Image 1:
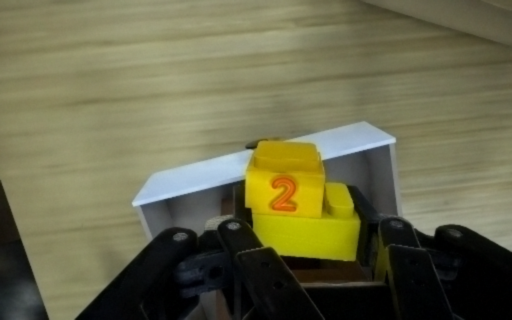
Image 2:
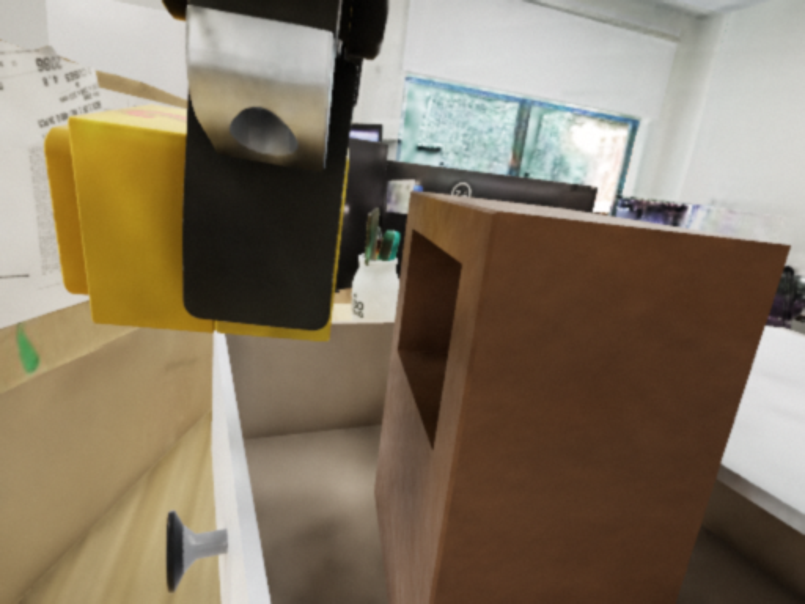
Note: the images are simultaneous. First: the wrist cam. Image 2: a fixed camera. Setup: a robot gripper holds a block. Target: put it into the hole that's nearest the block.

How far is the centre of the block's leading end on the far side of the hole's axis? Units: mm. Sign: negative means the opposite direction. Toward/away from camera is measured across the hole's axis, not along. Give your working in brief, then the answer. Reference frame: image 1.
Image 1: leading end at [298, 237], hole at [285, 250]
Image 2: leading end at [339, 219], hole at [421, 319]
Let g be the gap along the axis, d the offset away from image 1's camera, and s the offset to the right in image 1
s ≈ 6.2 mm
In image 1 it looks 6.5 mm out along the axis: 0.85 g + 0.53 d - 0.01 s = 6.5
In image 2 it looks -19.3 mm across the axis (down is positive): 0.88 d - 0.47 s = -19.3
Solving: g = 19.3 mm, d = -18.6 mm
Answer: -18.6
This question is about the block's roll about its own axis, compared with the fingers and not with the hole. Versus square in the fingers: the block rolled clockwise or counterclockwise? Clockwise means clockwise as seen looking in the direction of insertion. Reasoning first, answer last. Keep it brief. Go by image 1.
Across its leading end, its midline runs from [248, 233] to [349, 241]
Square in the fingers, that would run from [248, 237] to [348, 237]
So it's rolled about 9° clockwise
Answer: Clockwise
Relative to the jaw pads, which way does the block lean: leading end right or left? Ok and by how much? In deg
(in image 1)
1° left
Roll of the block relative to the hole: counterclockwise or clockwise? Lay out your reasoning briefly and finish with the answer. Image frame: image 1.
Across its leading end, its midline runs from [248, 233] to [349, 241]
Matched to the hole, that would run from [248, 238] to [347, 237]
So it's rolled about 10° clockwise
Answer: Clockwise
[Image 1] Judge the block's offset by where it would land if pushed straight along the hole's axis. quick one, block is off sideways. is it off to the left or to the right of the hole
to the right
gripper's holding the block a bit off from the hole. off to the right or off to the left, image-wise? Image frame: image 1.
to the right
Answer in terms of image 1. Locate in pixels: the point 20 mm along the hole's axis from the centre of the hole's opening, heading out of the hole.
[287, 217]
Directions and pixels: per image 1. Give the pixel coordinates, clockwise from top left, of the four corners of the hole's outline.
[238, 235], [322, 234], [339, 268], [240, 270]
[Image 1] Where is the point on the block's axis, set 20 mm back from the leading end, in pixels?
[301, 199]
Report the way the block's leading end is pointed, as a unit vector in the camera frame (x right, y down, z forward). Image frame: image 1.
[-0.03, 0.95, 0.31]
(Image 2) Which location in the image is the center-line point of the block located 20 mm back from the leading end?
[238, 206]
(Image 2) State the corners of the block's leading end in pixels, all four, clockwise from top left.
[346, 127], [349, 157], [329, 343], [333, 253]
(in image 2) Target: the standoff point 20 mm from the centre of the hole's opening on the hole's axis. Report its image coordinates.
[328, 312]
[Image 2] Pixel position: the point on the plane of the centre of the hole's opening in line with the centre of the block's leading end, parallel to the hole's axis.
[430, 229]
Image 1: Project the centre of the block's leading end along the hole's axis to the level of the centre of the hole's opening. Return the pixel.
[295, 272]
